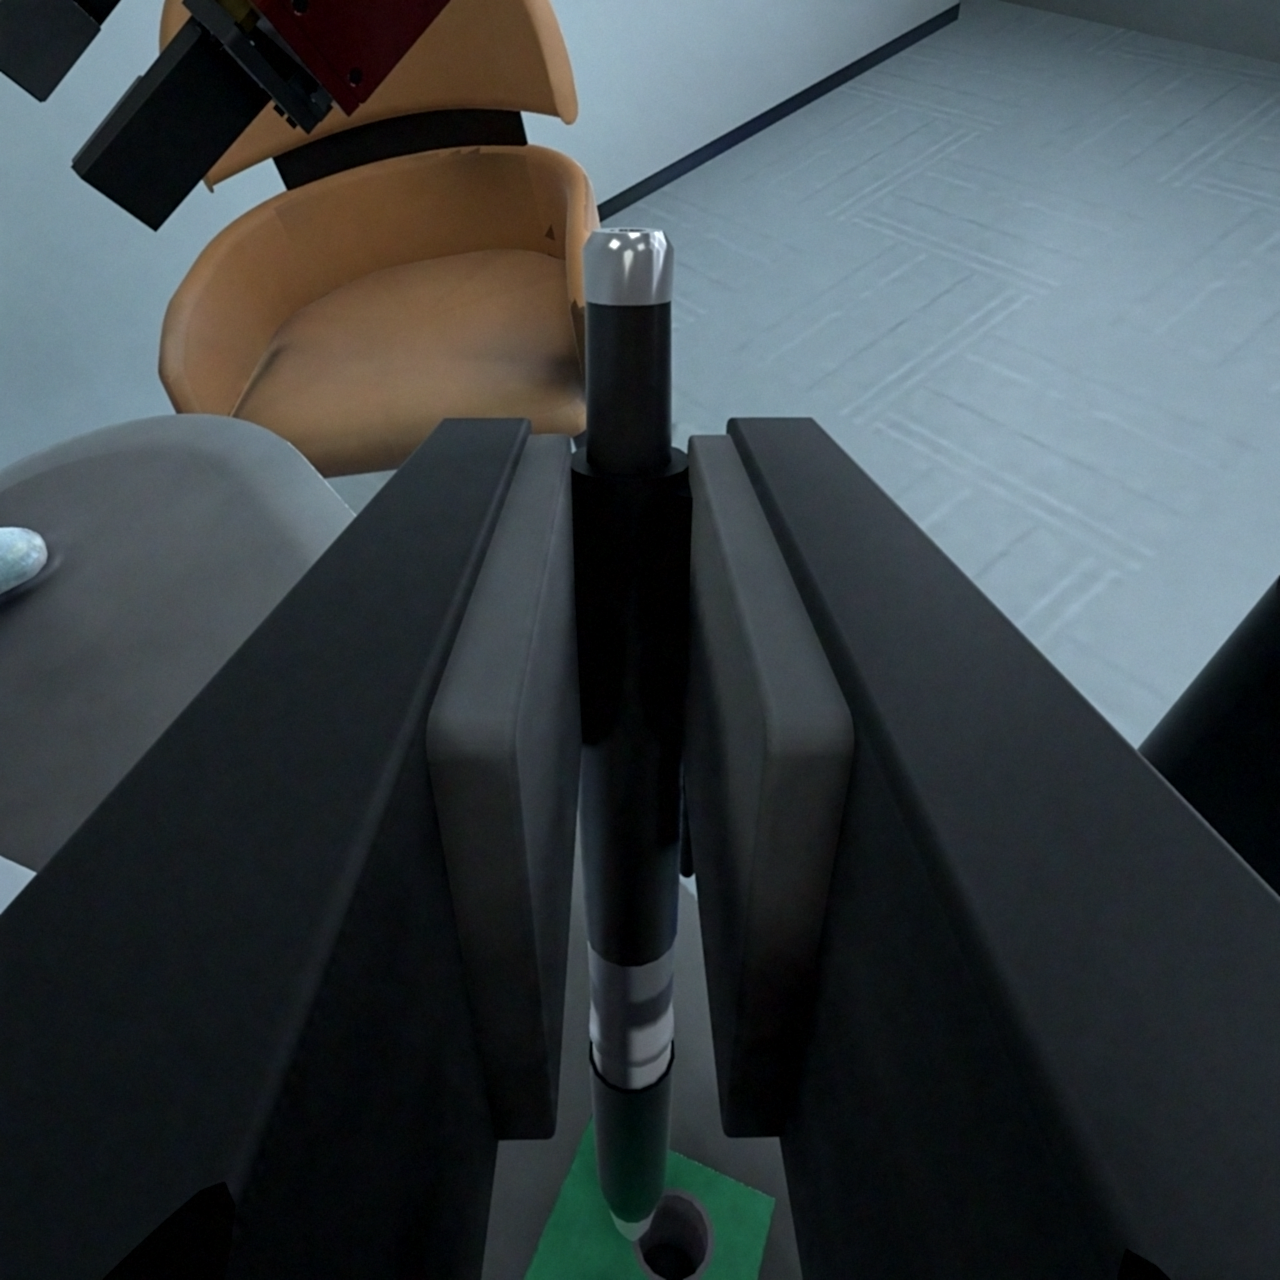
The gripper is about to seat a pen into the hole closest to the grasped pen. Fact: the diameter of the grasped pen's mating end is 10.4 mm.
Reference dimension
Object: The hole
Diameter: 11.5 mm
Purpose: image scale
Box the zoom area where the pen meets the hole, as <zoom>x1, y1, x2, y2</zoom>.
<zoom>530, 1010, 800, 1280</zoom>
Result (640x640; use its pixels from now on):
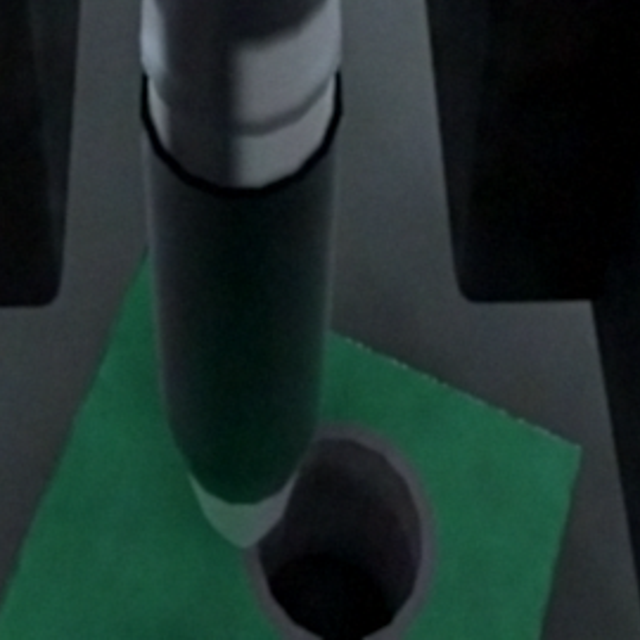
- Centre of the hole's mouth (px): (339, 536)
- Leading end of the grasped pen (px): (243, 526)
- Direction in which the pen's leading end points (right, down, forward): [0.00, 0.85, 0.53]
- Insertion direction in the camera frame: [-0.02, 0.77, 0.63]

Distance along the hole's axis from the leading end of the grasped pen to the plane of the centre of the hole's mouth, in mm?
Hard to tell when looking along the axis: about 0 to 17 mm. A side view would help.
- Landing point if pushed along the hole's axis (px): (242, 543)
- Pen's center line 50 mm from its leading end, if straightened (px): (259, 246)

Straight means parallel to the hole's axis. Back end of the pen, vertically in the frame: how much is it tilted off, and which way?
7°, up

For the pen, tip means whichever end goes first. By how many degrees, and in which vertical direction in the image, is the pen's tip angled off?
7° down

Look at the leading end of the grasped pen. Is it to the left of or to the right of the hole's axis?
Left

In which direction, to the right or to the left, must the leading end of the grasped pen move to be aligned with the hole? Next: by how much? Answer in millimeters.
Right, 6.8 mm

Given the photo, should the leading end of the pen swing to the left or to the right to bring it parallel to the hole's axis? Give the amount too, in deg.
Left, 1°
